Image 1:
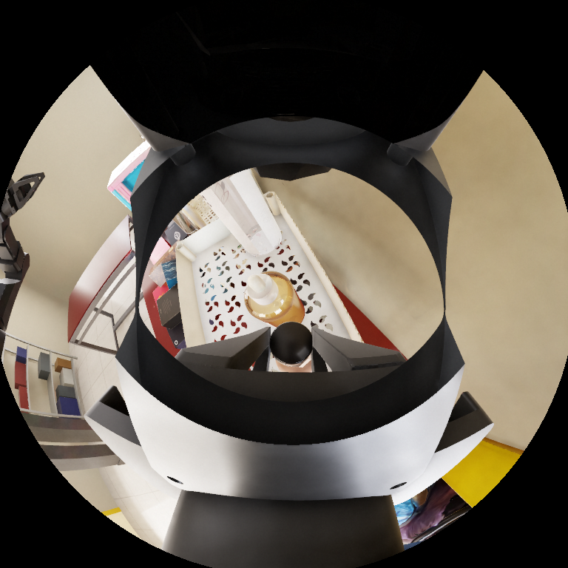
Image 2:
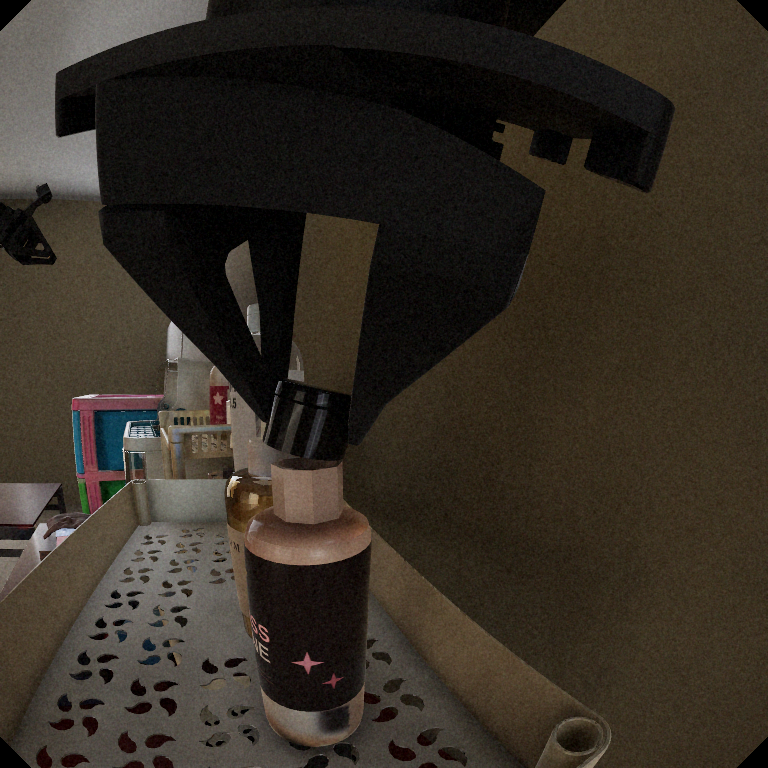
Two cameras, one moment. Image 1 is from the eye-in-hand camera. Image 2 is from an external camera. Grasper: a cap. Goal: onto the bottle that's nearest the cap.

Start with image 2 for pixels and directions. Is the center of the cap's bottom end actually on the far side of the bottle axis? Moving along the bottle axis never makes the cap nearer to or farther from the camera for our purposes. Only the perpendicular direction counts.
yes

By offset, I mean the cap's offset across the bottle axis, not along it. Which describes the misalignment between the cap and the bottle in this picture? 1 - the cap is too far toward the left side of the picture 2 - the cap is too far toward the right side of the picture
1

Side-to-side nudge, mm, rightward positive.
0.8 mm

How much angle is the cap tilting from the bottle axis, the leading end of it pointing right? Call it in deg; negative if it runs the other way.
-12

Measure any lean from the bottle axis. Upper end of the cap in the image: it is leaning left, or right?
right
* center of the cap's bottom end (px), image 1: (290, 346)
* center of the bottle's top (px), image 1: (293, 352)
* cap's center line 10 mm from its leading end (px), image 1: (290, 344)
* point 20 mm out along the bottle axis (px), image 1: (286, 349)
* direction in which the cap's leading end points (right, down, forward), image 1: [0.03, 0.41, 0.91]
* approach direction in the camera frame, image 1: [0.25, 0.39, 0.88]
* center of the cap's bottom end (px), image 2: (304, 447)
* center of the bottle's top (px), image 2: (306, 462)
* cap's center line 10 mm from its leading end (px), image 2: (310, 416)
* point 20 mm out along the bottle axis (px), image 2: (306, 395)
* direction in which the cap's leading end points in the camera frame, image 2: [-0.22, 0.98, -0.01]
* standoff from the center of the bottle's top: 0.0039 m
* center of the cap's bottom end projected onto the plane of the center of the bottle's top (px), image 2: (304, 459)
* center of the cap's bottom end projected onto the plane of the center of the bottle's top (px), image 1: (291, 347)

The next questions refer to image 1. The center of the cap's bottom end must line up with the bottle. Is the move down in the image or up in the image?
down

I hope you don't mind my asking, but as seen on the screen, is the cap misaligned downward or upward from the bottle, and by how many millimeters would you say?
Upward, 3.7 mm
